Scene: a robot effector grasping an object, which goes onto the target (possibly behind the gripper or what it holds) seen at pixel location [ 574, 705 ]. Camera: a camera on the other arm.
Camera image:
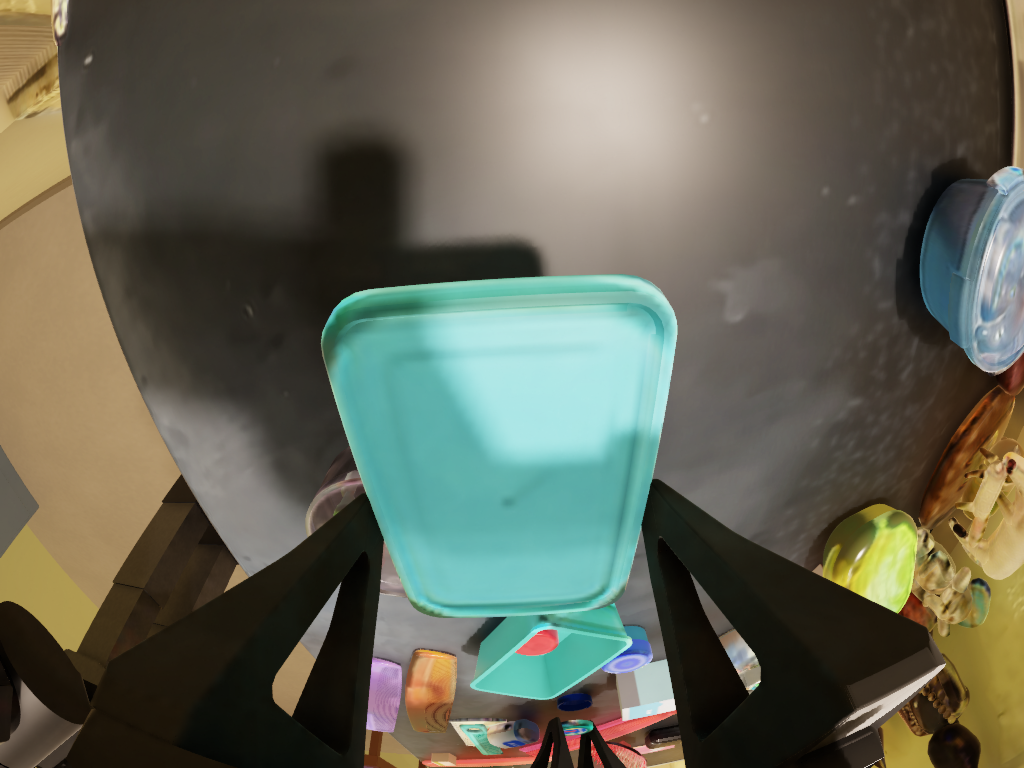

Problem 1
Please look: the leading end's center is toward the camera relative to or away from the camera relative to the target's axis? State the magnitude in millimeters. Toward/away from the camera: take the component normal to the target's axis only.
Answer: Can't tell exactly from this view: somewhere between 1.0 mm toward and 13.0 mm away. A closer look or another angle would help.
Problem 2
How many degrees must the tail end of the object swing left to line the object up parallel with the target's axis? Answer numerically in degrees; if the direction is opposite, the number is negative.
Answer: -2
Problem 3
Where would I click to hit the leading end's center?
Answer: (573, 725)
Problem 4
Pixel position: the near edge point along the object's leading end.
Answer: (573, 720)
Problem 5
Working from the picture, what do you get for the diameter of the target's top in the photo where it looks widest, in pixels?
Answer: 36 px
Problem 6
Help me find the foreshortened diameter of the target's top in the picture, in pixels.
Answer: 11 px
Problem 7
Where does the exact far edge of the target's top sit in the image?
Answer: (575, 711)
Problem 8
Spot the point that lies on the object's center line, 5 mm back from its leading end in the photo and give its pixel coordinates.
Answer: (574, 729)
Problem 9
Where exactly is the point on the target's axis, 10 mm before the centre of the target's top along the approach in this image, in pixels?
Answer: (575, 714)
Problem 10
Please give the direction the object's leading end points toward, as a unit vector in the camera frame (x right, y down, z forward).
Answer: [0.01, -0.50, 0.87]
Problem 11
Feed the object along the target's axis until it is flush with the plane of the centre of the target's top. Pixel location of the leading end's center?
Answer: (571, 707)
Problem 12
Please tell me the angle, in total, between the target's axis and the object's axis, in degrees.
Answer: 2°
